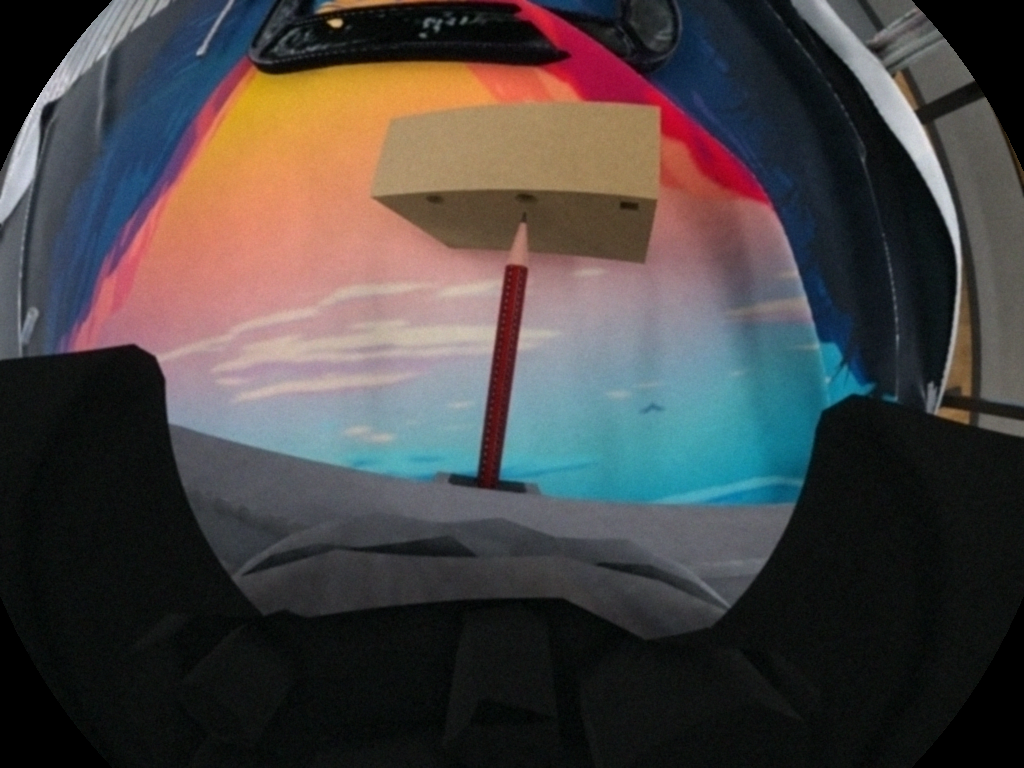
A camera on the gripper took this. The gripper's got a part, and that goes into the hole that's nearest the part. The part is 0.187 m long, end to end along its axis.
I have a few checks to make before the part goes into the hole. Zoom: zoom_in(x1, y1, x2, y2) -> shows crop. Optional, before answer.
zoom_in(460, 160, 600, 300)
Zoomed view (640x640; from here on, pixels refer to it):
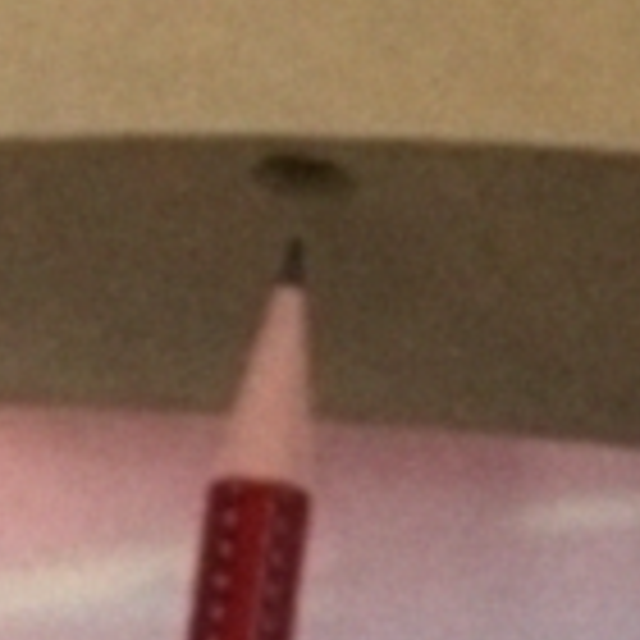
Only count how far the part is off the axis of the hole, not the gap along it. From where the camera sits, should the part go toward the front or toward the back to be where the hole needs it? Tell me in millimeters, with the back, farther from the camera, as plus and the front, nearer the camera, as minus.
-7 mm
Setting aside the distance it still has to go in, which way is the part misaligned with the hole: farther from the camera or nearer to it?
Farther
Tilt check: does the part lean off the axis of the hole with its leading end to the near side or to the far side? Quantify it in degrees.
1 degree to the near side
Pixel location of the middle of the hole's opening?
[303, 178]
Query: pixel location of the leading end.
[297, 239]
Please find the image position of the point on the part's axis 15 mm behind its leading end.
[268, 435]
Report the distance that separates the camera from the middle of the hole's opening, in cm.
12.2 cm
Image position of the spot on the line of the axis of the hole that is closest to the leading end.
[299, 201]
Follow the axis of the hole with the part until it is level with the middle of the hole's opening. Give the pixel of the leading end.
[300, 217]
